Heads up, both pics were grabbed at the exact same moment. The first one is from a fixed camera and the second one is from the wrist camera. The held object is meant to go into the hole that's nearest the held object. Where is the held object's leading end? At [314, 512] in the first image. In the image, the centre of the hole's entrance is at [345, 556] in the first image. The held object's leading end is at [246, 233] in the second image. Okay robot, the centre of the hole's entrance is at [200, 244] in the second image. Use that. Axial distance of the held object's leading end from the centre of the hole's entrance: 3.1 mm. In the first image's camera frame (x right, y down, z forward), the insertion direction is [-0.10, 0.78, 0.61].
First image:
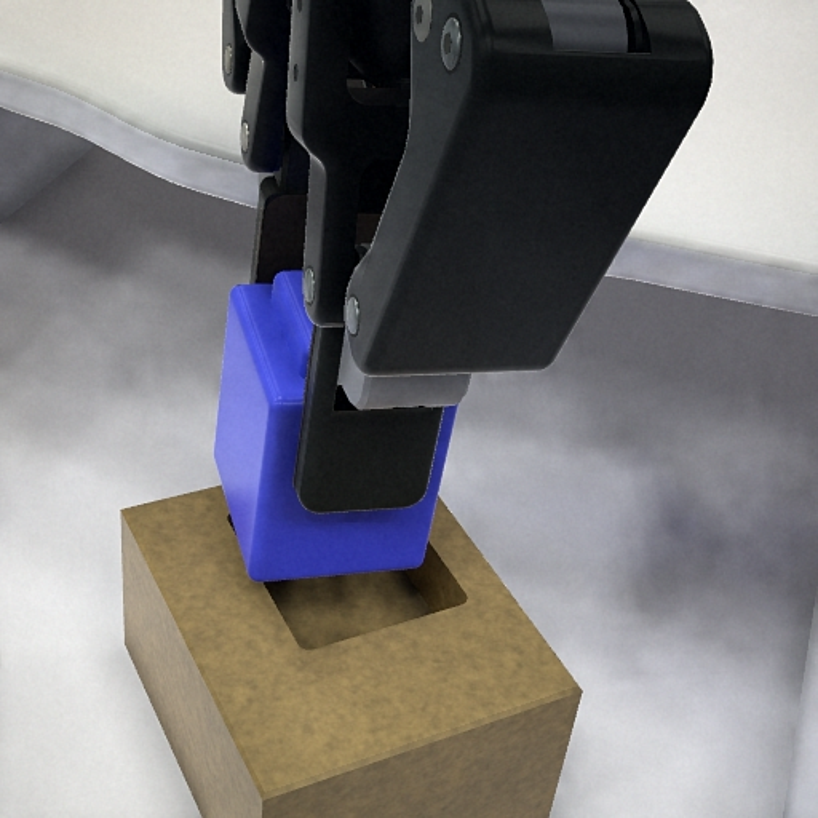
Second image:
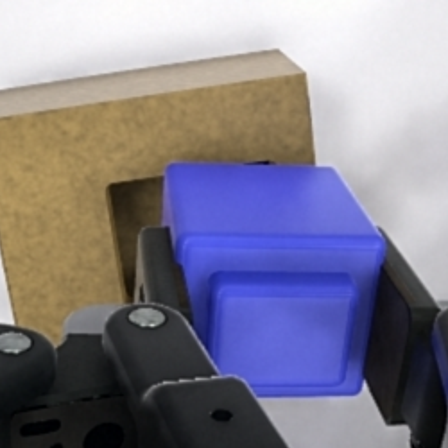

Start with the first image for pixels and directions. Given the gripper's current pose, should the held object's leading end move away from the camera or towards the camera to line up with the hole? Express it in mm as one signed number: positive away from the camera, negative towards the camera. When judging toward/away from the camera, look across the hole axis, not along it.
-7.7
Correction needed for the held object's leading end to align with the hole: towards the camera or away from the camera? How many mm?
Towards, 7.7 mm
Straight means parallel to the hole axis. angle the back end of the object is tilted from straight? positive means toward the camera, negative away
-2°
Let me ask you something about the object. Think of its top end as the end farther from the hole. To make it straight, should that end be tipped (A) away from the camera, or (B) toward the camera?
B
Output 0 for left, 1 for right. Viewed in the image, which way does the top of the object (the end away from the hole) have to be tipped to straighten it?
0
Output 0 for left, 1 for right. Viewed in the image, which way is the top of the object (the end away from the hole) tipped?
1
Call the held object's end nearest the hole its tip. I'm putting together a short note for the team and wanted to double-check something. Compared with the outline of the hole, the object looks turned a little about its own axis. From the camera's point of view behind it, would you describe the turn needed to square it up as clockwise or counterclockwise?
Counterclockwise
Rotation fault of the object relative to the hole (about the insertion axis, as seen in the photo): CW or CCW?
CW
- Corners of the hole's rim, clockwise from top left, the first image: [223, 513], [381, 474], [471, 601], [302, 652]
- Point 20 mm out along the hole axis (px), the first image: [353, 473]
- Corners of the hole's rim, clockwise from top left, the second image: [103, 183], [277, 158], [291, 301], [126, 324]
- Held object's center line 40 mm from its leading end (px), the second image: [277, 325]
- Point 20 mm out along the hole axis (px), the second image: [207, 279]
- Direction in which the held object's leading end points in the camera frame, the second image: [0.02, -0.31, 0.95]
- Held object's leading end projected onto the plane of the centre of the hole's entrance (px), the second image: [244, 229]
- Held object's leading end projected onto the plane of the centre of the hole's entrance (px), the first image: [313, 524]
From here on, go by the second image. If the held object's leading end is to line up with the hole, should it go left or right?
Left
